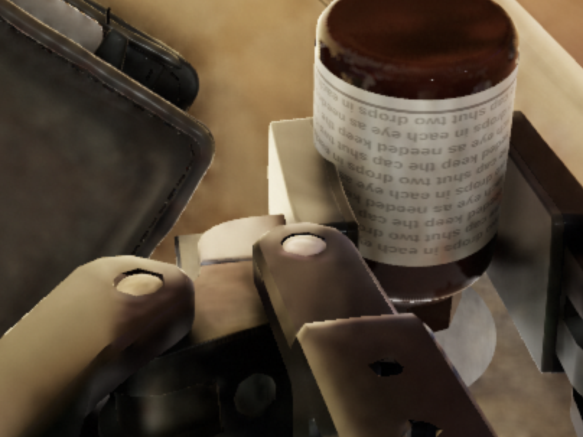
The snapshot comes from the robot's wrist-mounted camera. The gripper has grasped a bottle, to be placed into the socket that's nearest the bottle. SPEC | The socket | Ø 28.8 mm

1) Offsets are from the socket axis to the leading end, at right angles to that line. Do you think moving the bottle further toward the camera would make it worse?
No

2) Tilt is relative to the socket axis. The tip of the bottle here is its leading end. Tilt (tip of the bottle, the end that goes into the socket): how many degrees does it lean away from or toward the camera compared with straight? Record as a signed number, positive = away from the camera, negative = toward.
-3°

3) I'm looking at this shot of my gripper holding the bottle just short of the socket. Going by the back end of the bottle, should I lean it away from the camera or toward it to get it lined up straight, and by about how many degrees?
Toward the camera, 3°

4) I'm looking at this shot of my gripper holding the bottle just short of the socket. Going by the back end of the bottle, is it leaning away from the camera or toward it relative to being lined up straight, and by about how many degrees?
Away from the camera, 3°
